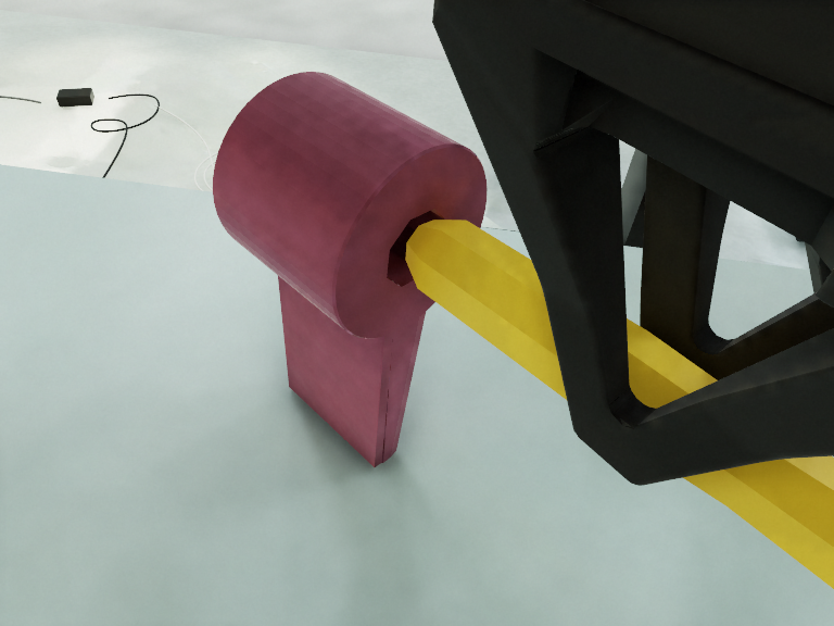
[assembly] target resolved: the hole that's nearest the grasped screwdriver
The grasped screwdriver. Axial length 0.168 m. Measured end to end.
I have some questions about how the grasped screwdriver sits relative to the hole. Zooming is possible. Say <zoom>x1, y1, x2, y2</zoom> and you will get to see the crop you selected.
<zoom>290, 130, 580, 420</zoom>
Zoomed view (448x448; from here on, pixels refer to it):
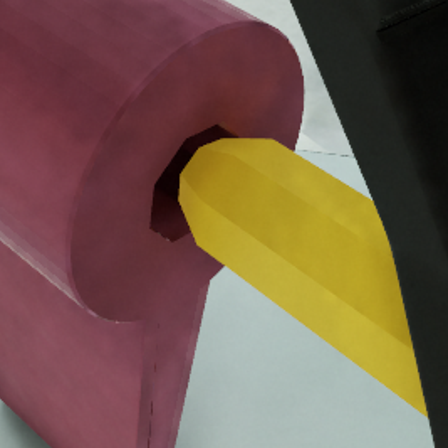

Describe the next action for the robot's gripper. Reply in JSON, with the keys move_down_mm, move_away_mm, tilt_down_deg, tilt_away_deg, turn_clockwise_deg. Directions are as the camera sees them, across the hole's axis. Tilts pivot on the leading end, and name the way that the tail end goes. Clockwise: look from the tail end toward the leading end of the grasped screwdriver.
{"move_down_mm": 1.9, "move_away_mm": 0.4, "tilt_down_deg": -1, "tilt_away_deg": 7, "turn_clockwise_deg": 0}

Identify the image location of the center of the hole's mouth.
(197, 183)

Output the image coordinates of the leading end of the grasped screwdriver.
(207, 175)

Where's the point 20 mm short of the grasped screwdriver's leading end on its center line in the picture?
(304, 241)

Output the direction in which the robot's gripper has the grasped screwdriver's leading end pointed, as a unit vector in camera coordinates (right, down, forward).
[-0.65, -0.51, 0.56]

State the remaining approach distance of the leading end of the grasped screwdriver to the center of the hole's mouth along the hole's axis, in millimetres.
1 mm

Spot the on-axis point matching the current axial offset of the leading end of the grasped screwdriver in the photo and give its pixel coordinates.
(202, 186)
